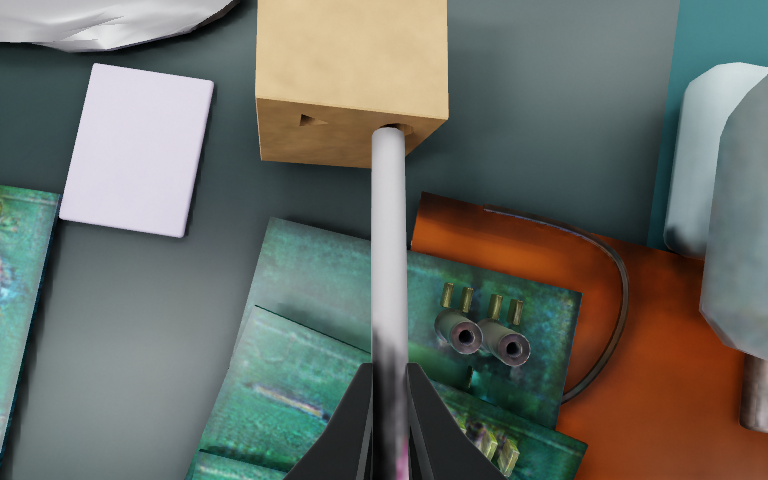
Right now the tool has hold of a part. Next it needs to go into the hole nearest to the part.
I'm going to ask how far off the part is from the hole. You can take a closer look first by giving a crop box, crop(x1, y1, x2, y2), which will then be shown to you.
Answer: crop(310, 110, 470, 270)
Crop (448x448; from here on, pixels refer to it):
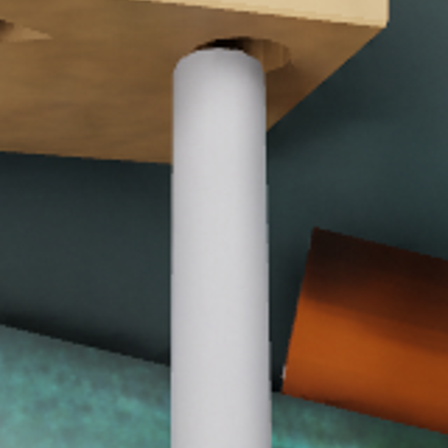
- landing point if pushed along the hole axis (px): (218, 50)

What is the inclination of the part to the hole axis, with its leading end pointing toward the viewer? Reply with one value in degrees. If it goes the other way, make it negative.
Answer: -9
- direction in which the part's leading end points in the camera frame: [0.00, -0.97, 0.23]
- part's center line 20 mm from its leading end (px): (219, 240)
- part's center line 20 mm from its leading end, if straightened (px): (218, 248)
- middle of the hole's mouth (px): (240, 56)
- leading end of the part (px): (218, 68)

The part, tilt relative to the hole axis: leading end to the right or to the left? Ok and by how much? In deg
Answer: 0 degrees
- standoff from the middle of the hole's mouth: 1.9 mm

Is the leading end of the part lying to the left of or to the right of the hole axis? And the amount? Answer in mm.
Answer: 2.4 mm left
